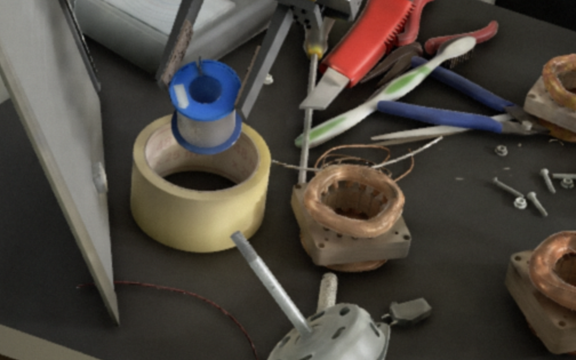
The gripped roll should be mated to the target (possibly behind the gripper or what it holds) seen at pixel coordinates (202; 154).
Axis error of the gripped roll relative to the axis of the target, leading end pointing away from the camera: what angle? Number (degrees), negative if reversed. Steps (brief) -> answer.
If it were straight, the gripped roll would be seen about 51° from end-on
It's seen about 33° from end-on
Its upper end leans 51 - 33 = 18° towards the camera, so its leading end points away from the camera
So: 18
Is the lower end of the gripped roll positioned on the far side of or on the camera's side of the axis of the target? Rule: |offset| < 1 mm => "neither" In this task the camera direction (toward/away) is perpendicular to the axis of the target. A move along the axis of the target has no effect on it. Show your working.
Leading end at (206, 124), target at (202, 154)
Gap along the axis ≈ 22.6 mm
Pushed straight in, it lands at (203, 149)
Its miss has a component of 4.6 px away from the camera
Scale that way ≈ 0.9 px/mm
Offset = 4.6 / 0.9 = 5.1 mm
So: Far side
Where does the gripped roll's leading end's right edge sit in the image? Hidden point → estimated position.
(241, 127)
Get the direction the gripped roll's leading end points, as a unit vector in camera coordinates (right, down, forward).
[0.00, 0.50, 0.86]
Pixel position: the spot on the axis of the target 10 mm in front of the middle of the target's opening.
(203, 143)
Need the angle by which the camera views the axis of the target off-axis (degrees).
50
